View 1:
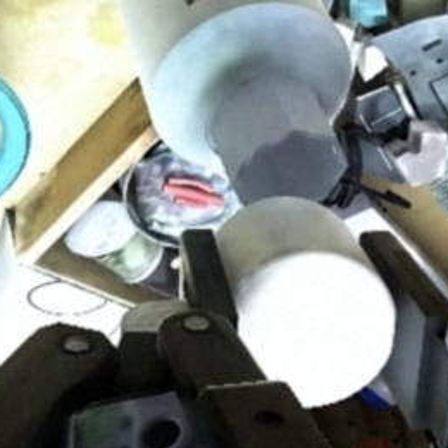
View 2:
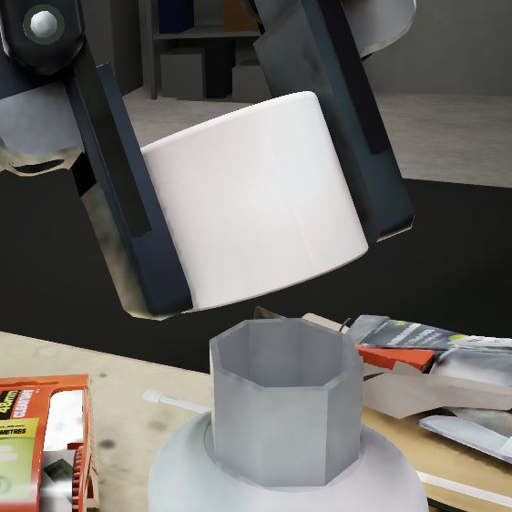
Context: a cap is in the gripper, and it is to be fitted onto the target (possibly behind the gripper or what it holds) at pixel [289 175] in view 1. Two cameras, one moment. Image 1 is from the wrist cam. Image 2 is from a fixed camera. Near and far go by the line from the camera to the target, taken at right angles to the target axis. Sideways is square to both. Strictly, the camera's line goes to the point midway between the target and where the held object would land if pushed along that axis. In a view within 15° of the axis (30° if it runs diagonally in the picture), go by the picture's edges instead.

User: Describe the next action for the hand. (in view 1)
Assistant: Swing the cap's back end 25.6 degrees to the far side, pivoting on its leading end. Shift the cap 9.5 mm right and 4.1 mm to the near side. Then slide it straight on.
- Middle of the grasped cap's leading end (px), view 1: (280, 267)
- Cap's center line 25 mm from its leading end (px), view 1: (307, 331)
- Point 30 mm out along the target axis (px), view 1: (338, 282)
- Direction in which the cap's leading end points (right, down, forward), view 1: [0.00, -0.29, 0.96]
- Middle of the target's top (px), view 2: (282, 352)
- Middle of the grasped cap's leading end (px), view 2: (264, 280)
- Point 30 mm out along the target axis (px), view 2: (284, 193)
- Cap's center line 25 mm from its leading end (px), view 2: (213, 131)
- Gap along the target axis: 19.0 mm
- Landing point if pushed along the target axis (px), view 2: (264, 381)
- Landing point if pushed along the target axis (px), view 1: (254, 202)
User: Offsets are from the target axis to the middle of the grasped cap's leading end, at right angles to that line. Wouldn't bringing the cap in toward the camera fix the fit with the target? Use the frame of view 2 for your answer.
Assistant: No
